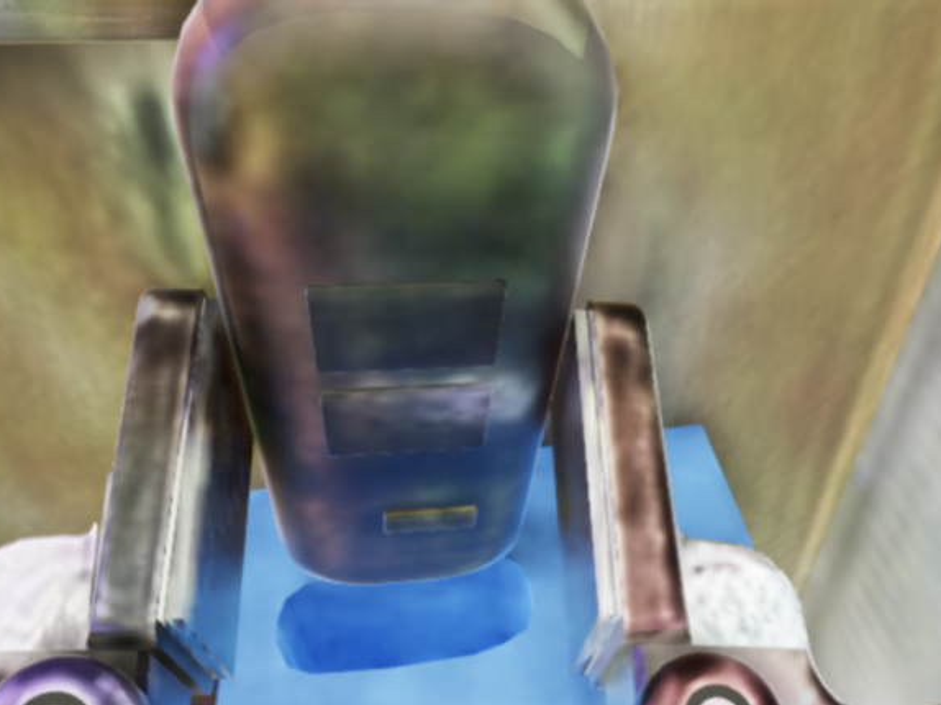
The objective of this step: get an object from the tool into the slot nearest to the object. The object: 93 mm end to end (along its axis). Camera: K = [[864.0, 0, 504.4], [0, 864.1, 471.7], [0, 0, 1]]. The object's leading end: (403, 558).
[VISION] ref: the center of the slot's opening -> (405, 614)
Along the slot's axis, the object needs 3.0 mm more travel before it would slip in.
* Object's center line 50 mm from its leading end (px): (401, 355)
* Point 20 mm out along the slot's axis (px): (382, 535)
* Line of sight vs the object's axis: 27°
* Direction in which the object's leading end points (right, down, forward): [-0.09, 0.54, 0.84]
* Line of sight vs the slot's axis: 35°
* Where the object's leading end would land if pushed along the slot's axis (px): (406, 569)
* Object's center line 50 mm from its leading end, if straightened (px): (337, 302)
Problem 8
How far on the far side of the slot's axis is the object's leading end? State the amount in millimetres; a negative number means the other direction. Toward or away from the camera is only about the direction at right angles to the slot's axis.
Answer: 8.5
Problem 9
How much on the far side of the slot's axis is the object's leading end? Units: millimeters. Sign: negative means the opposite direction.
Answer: 8.5
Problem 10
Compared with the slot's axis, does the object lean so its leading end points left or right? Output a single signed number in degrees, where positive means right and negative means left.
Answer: -6
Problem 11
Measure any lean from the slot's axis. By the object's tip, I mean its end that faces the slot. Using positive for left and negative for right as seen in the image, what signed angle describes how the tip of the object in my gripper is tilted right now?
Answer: 6°
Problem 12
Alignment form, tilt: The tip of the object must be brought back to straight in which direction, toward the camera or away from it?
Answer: The tip must be brought back 12° toward the camera.
